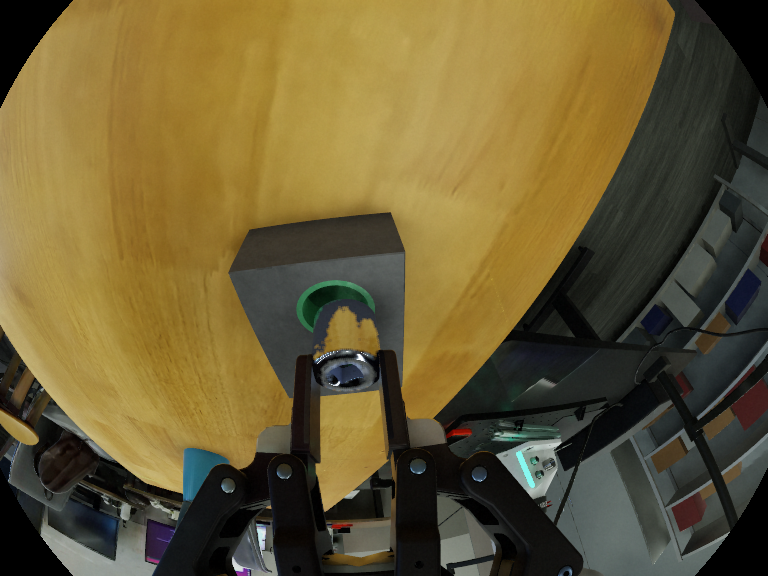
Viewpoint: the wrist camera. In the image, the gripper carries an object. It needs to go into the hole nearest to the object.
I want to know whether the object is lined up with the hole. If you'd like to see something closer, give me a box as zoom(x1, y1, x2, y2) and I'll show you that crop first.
zoom(240, 220, 420, 400)
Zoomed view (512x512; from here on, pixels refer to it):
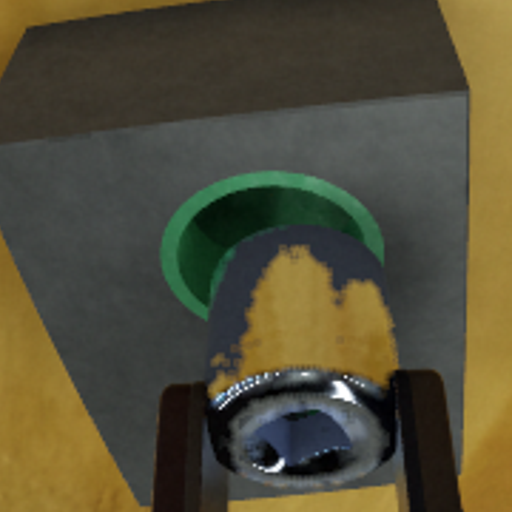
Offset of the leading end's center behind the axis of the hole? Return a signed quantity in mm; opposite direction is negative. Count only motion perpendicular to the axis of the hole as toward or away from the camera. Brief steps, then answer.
Leading end at (299, 289), hole at (272, 261)
Gap along the axis ≈ 8.1 mm
Pushed straight in, it lands at (297, 253)
Its miss has a component of 7.0 px toward the viewer
Scale that way ≈ 4.54 px/mm
Offset = 7.0 / 4.54 = 1.5 mm
So: -1.5
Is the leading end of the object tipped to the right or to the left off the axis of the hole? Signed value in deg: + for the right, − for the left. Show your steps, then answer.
Leading end at (299, 289)
20 mm back along its center line: (302, 393)
If it were straight, that would be at (305, 393)
The difference has a component of 3.1 px to the left
At about 7.33 px/mm, that's 3.1 / 7.33 = 0.4 mm
Its rear end leans asin(0.4 / 20) = 1° that way, so its leading end points to the right
So: 1
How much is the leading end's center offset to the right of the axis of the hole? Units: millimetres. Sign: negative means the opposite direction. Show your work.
Leading end at (299, 289), hole at (272, 261)
Gap along the axis ≈ 8.1 mm
Pushed straight in, it lands at (297, 253)
Its miss has a component of 25.3 px to the right
Scale that way ≈ 6.21 px/mm
Offset = 25.3 / 6.21 = 4.1 mm
So: 4.1
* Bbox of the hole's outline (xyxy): [177, 186, 367, 325]
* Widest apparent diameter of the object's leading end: 176 px
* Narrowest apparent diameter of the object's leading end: 124 px
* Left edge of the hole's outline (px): (177, 263)
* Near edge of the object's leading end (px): (298, 222)
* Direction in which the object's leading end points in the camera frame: [-0.11, -0.63, 0.77]
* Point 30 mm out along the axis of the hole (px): (276, 412)
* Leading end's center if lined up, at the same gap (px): (273, 297)
